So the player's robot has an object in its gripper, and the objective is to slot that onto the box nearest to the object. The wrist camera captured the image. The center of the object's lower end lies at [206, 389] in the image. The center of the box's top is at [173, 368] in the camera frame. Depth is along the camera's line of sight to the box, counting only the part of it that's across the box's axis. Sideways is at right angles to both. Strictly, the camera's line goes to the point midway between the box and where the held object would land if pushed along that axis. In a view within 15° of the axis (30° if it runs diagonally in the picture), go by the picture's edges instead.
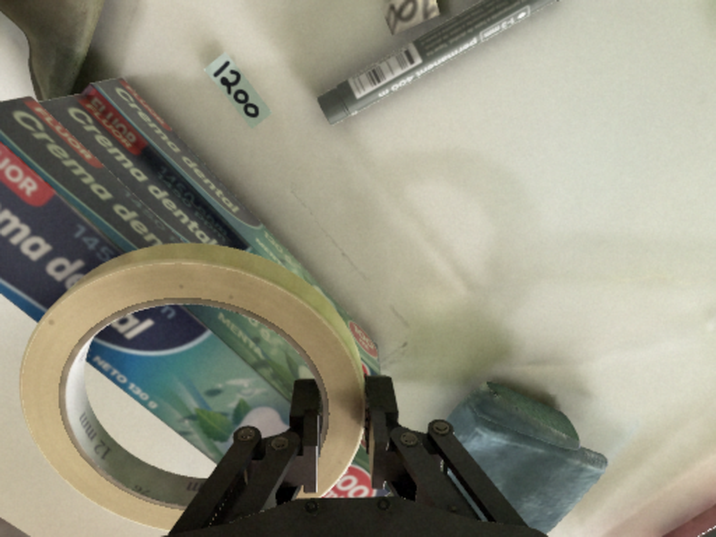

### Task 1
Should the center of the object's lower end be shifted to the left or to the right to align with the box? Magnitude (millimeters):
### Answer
Left, 13 mm

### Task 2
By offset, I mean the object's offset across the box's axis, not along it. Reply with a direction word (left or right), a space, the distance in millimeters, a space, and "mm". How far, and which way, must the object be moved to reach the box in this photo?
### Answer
left 13 mm

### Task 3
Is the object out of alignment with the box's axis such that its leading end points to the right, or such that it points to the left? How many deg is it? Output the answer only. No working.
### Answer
Left, 1°

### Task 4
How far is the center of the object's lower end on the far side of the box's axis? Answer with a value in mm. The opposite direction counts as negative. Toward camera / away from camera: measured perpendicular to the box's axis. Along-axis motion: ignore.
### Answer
+2

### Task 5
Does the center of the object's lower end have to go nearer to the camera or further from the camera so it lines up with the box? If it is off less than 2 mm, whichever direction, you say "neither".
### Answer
Nearer
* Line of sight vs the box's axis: 38°
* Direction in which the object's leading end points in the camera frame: [-0.05, -0.40, 0.91]
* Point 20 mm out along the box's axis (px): [153, 407]
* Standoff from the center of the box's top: 1 mm
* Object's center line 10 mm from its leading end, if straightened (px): [198, 409]
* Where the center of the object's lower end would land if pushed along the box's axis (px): [207, 387]
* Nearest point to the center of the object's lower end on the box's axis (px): [172, 370]
